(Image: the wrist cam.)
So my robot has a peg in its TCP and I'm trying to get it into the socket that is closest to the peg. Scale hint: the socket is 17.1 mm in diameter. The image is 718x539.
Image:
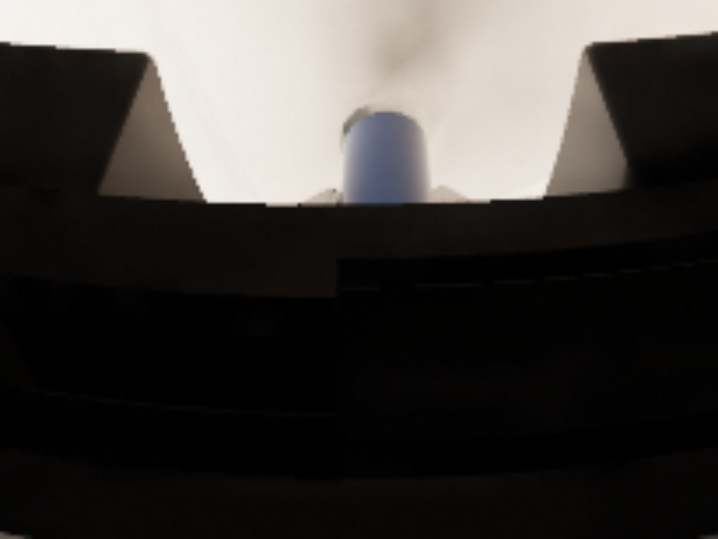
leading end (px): (386,146)
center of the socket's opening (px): (381,139)
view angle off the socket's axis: 22 degrees
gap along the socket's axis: 16.6 mm
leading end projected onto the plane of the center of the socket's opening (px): (381,116)
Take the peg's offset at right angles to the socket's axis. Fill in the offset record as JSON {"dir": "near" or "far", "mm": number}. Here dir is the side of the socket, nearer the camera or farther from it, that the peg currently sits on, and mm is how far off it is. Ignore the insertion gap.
{"dir": "near", "mm": 5.2}
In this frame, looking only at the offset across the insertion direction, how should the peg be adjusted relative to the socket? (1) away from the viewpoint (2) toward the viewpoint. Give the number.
1
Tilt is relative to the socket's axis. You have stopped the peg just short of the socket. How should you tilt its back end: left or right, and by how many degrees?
Right, 4°
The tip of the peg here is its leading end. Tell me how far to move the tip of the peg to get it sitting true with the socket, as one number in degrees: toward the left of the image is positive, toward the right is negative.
4°
